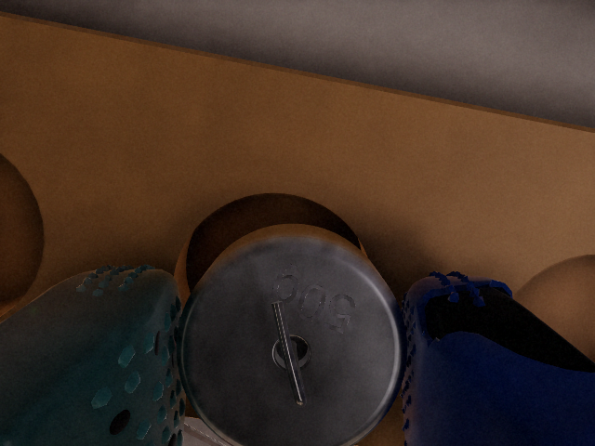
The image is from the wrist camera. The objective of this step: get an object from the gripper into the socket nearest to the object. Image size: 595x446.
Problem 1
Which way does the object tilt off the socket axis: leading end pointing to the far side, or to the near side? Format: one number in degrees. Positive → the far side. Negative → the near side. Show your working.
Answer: Leading end at (292, 320)
20 mm back along its center line: (291, 368)
If it were straight, that would be at (294, 385)
The difference has a component of 16.6 px to the near side
At about 9.66 px/mm, that's 16.6 / 9.66 = 1.7 mm
Its back end leans asin(1.7 / 20) = 5° that way, so its leading end points to the far side
So: 5

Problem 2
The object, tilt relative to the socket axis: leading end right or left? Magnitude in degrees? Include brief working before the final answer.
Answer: Leading end at (292, 320)
20 mm back along its center line: (291, 368)
If it were straight, that would be at (294, 385)
The difference has a component of 3.3 px left
At about 10.24 px/mm, that's 3.3 / 10.24 = 0.3 mm
Its back end leans asin(0.3 / 20) = 1° that way, so its leading end points right
So: Right, 1°

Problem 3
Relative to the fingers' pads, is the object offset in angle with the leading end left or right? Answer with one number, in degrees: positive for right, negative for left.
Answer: 0

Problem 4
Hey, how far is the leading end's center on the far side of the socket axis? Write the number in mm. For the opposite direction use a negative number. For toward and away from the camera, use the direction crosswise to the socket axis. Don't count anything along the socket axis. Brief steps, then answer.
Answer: Leading end at (292, 320), socket at (273, 292)
Gap along the axis ≈ 2.3 mm
Pushed straight in, it lands at (292, 314)
Its miss has a component of 21.9 px to the far side
Scale that way ≈ 7.48 px/mm
Offset = 21.9 / 7.48 = 2.9 mm
So: 2.9

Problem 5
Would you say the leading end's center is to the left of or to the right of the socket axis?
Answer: Right

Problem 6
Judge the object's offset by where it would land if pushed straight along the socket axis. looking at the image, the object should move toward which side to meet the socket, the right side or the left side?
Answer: the left side
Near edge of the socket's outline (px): (273, 192)
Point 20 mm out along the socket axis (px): (270, 348)
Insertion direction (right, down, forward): [-0.02, -0.18, 0.98]
